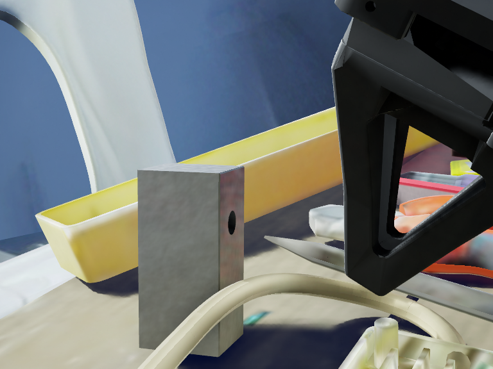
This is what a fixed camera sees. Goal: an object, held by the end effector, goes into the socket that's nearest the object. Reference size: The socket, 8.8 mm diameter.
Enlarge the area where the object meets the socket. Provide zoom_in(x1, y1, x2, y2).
zoom_in(190, 150, 380, 340)
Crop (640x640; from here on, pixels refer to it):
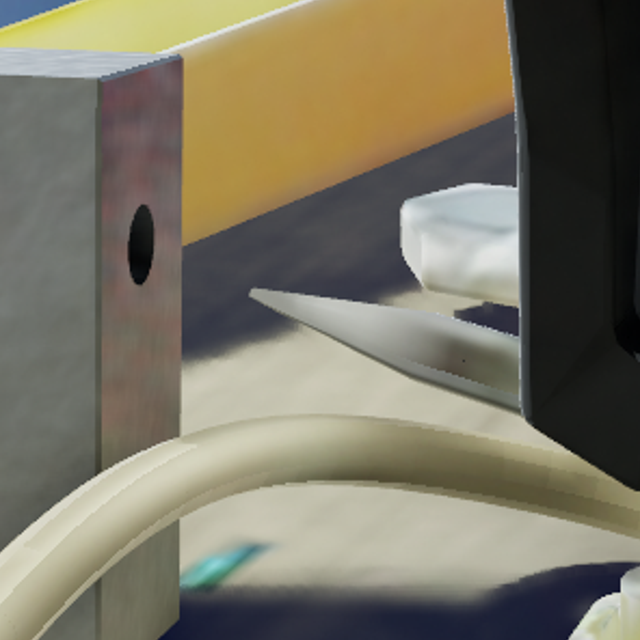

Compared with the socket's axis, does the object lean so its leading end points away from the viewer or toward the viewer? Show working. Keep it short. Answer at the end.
If it were straight, the object would be seen about 74° from end-on
It's seen about 67° from end-on
Its tail end leans 74 - 67 = 7° toward the viewer, so its leading end points away from the viewer
Final answer: Away

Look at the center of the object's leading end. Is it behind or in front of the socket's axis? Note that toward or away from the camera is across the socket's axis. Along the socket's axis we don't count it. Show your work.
Leading end at [251, 292], socket at [141, 244]
Gap along the axis ≈ 13.3 mm
Pushed straight in, it lands at [129, 284]
Its miss has a component of 9.6 px toward the viewer
Scale that way ≈ 3.01 px/mm
Offset = 9.6 / 3.01 = 3.2 mm
Final answer: In front

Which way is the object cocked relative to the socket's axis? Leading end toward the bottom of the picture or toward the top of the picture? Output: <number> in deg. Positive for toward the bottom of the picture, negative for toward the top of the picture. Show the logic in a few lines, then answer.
Leading end at [251, 292]
20 mm back along its center line: [428, 347]
If it were straight, that would be at [442, 305]
The difference has a component of 43.1 px toward the bottom of the picture
At about 9.97 px/mm, that's 43.1 / 9.97 = 4.3 mm
Its tail end leans asin(4.3 / 20) = 12° that way, so its leading end points toward the top of the picture
Final answer: -12
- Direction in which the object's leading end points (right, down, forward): [-0.87, -0.25, 0.42]
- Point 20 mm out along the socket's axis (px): [324, 256]
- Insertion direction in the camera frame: [-0.95, -0.04, 0.30]
